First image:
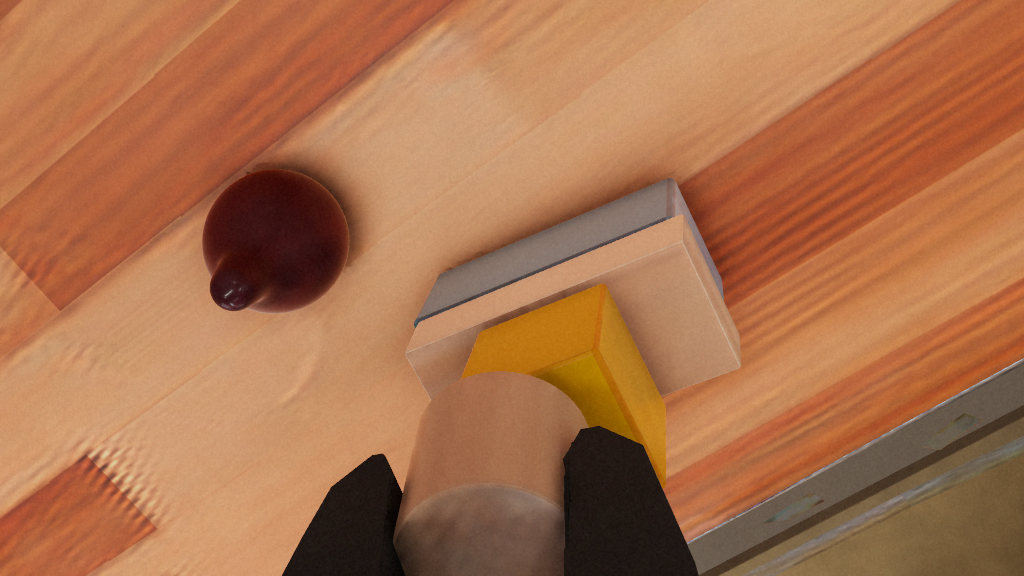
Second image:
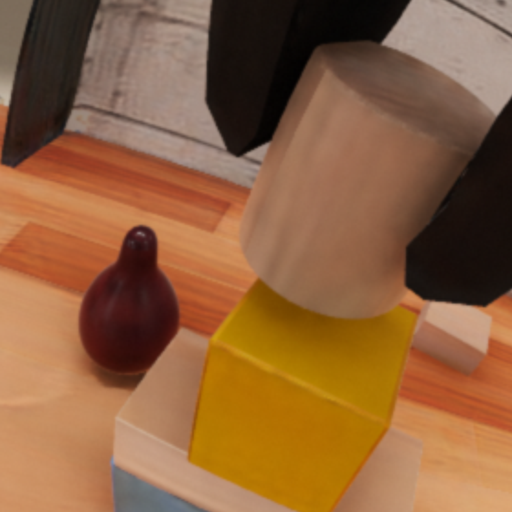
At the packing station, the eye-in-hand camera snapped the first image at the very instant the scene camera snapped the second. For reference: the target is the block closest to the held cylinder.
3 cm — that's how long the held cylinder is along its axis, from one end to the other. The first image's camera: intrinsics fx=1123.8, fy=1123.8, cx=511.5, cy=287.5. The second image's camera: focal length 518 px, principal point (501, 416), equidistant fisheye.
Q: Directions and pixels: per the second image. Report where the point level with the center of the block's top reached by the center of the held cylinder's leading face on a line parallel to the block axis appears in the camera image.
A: (310, 284)

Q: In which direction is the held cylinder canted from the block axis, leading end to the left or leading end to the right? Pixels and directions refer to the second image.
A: left

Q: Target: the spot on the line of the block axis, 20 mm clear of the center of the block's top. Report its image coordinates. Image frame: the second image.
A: (384, 218)

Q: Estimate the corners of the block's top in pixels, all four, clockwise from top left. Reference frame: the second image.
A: (283, 244), (421, 314), (392, 427), (206, 339)

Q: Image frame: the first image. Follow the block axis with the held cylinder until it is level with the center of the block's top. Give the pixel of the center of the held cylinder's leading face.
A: (509, 423)

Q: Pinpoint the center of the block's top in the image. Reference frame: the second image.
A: (328, 323)

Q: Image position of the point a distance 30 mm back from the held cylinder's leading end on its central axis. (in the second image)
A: (420, 89)

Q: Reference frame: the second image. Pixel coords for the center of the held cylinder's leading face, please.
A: (326, 251)

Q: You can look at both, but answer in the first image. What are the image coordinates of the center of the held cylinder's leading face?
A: (503, 444)

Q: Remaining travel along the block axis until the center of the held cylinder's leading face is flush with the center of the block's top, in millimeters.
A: 7 mm

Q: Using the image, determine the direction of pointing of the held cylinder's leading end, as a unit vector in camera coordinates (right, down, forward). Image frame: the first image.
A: [0.05, -0.46, 0.89]

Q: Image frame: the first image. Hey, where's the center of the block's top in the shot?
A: (557, 447)

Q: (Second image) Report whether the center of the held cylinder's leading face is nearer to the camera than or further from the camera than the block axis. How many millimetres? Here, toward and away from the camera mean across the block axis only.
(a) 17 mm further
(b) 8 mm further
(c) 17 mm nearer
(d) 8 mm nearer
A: b

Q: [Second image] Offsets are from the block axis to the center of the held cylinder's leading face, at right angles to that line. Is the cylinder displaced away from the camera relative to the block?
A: Yes

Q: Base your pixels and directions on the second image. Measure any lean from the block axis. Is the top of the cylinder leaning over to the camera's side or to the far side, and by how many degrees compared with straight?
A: To the camera's side, 6 degrees.

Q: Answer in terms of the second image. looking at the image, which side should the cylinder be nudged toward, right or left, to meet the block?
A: right

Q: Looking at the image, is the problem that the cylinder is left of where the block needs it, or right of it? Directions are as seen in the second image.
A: It's left of it.

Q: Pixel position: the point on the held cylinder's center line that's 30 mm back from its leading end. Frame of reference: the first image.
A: (492, 567)
